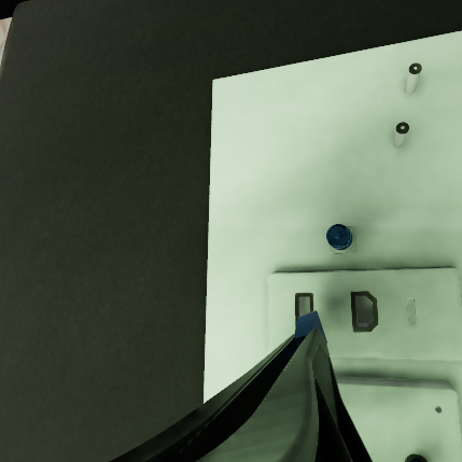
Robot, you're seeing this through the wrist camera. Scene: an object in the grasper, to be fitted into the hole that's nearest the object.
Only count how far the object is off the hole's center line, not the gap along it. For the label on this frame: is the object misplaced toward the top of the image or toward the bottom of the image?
Bottom

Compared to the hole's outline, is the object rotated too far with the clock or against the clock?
against

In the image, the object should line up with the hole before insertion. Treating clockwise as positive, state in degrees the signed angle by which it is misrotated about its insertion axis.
-17°

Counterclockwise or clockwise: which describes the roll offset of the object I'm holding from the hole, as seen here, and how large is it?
Counterclockwise, 17°.

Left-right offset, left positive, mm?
-10.2 mm

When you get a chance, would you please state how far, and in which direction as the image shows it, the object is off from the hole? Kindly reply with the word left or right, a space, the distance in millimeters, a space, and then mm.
right 10.2 mm

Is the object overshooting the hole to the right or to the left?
right
